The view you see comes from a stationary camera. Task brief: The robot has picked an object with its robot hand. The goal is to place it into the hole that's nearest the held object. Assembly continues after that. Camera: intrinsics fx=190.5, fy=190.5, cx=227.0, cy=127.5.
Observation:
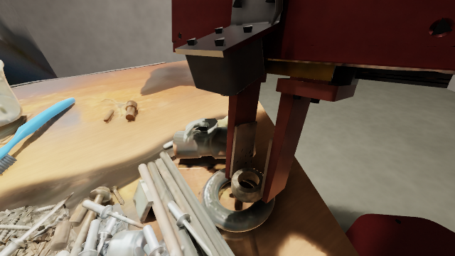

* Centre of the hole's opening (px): [236, 189]
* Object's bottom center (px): [248, 187]
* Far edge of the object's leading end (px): [246, 174]
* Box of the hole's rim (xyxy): [213, 171, 260, 212]
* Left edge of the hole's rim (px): [212, 191]
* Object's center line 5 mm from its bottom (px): [248, 182]
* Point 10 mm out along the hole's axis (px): [235, 180]
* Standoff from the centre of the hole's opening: 3.8 mm
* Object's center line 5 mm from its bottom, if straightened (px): [247, 182]
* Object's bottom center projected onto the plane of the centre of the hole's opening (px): [248, 191]
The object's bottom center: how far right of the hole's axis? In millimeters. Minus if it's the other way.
7.8
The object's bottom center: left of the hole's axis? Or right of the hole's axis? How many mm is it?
7.8 mm right
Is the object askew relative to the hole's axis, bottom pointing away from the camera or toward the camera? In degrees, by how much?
0 deg
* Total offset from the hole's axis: 8.0 mm
